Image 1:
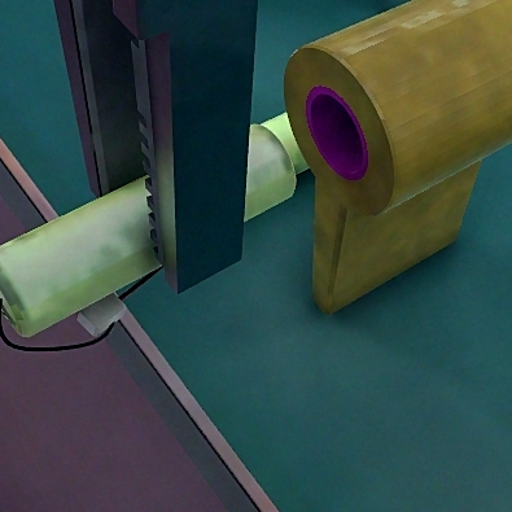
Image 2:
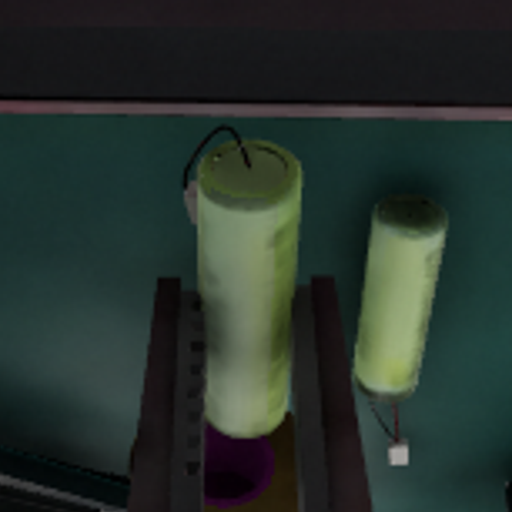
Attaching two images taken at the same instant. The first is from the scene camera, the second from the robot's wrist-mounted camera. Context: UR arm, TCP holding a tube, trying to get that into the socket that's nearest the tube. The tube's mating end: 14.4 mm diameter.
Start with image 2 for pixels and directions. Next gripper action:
Move the tube 3.4 mm to the left and 3.6 mm toward the viewer. Then push it straight in.
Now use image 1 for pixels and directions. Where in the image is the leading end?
(275, 158)
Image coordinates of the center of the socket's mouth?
(336, 134)
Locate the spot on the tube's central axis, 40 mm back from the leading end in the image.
(69, 263)
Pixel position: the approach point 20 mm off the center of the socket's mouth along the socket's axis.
(242, 179)
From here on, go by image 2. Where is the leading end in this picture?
(244, 407)
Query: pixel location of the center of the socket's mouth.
(222, 460)
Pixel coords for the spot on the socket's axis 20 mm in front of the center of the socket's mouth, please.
(223, 388)
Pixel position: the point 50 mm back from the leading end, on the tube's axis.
(249, 177)
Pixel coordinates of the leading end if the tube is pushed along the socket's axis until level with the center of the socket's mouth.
(242, 443)
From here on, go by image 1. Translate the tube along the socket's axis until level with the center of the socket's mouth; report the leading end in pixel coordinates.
(323, 136)
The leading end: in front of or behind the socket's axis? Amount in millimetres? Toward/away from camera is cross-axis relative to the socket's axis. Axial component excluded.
Behind, 4.9 mm
